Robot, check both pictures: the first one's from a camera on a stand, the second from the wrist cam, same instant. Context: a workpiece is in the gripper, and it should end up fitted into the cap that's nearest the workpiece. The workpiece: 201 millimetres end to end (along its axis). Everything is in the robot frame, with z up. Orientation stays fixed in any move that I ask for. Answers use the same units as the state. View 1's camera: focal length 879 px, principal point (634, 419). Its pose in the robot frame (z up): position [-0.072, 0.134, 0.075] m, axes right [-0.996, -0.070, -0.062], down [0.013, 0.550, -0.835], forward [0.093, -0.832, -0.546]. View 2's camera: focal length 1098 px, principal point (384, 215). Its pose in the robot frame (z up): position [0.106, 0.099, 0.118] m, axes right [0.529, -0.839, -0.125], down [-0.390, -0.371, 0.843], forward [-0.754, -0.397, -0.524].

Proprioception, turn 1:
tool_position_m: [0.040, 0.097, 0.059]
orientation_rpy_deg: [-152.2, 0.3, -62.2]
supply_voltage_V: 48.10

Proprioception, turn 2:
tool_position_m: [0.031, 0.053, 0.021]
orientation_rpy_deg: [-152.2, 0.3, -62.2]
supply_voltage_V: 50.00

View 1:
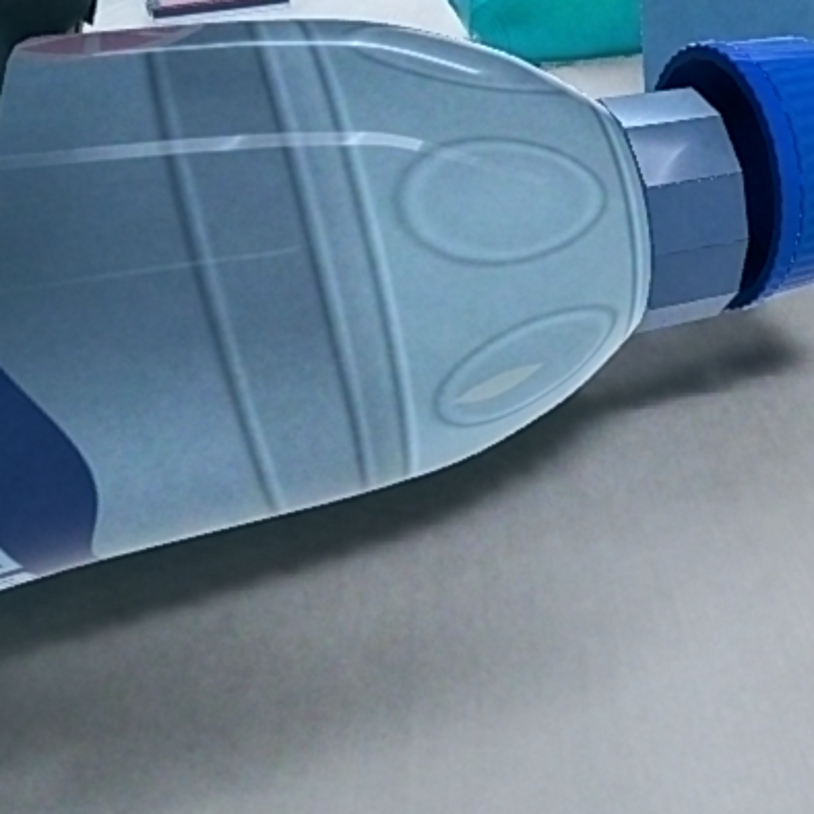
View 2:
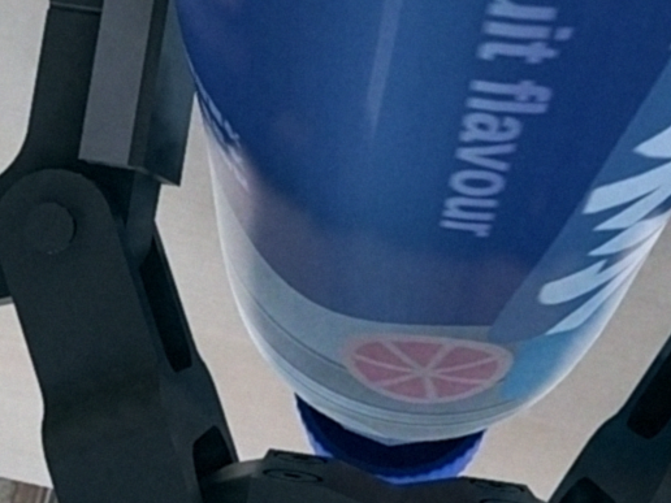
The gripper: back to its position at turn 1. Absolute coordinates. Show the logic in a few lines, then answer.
Now at [0.031, 0.053, 0.021]
Move by [0.009, 0.044, 0.038]
x: 0.031 + 0.009 = 0.040
y: 0.053 + 0.044 = 0.097
z: 0.021 + 0.038 = 0.059
=> [0.040, 0.097, 0.059]
